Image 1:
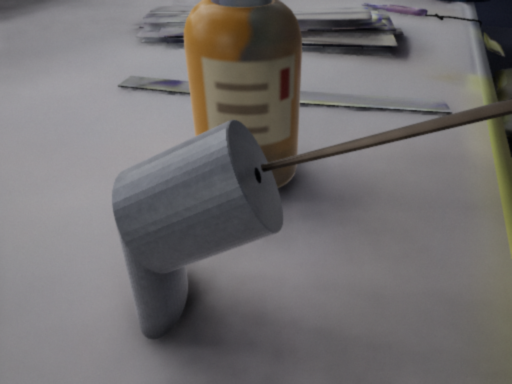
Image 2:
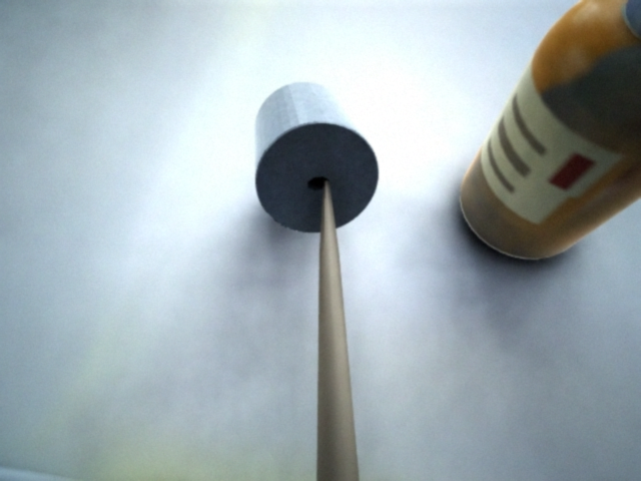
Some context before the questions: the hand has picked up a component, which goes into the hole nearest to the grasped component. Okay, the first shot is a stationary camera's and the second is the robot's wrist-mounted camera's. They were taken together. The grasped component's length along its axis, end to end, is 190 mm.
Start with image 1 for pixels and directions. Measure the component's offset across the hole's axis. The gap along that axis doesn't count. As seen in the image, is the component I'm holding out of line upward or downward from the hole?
upward
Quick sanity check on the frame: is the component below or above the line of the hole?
Above
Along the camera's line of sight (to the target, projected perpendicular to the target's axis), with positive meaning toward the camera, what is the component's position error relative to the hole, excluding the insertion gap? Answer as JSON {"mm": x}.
{"mm": -2.0}
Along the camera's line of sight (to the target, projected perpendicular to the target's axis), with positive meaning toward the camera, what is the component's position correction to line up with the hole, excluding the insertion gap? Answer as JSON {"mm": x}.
{"mm": 2.0}
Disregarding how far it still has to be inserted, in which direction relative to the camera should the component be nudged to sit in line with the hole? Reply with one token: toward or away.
toward
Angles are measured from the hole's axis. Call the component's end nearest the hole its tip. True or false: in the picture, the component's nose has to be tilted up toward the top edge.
False
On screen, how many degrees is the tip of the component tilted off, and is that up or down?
8°, up
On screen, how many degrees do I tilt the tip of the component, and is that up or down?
8°, down
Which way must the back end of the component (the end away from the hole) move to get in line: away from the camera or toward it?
Away from the camera
